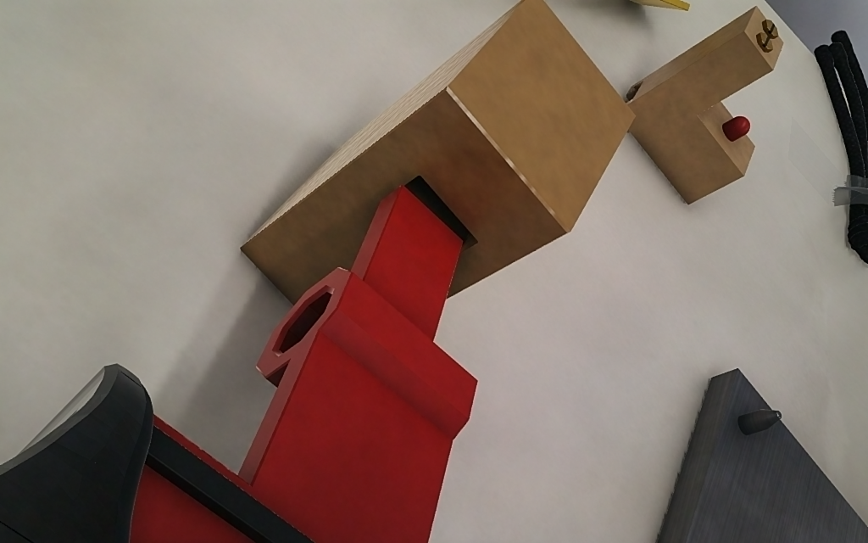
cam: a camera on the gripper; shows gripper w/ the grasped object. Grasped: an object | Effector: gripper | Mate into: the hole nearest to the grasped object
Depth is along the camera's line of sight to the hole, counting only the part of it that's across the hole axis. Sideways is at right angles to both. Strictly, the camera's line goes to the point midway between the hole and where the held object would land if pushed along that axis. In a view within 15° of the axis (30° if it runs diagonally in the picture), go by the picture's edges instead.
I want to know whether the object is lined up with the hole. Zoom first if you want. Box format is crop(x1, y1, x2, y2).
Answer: crop(180, 110, 550, 480)
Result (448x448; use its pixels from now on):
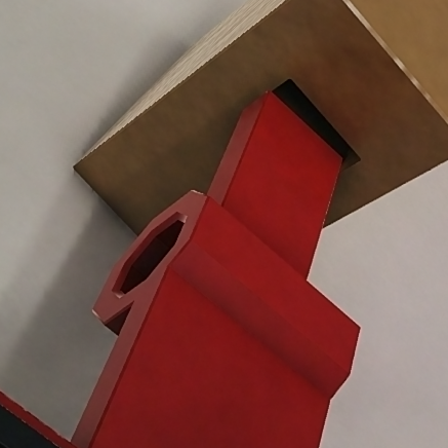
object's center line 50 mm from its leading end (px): (218, 341)
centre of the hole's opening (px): (311, 128)
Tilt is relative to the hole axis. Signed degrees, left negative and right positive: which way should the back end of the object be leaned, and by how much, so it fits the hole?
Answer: -11°
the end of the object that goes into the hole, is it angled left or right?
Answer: left
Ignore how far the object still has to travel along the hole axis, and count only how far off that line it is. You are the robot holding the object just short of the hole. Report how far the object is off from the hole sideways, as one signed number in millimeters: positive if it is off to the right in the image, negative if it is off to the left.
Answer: -2 mm
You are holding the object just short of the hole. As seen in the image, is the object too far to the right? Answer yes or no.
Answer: No
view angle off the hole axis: 42°
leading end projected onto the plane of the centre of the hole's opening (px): (301, 123)
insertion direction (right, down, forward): [0.41, -0.58, 0.71]
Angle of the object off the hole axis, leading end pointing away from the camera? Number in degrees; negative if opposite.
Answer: 7
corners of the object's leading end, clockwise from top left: (242, 110), (269, 88), (343, 157), (316, 177)
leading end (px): (293, 134)
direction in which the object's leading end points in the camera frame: [0.20, -0.61, 0.77]
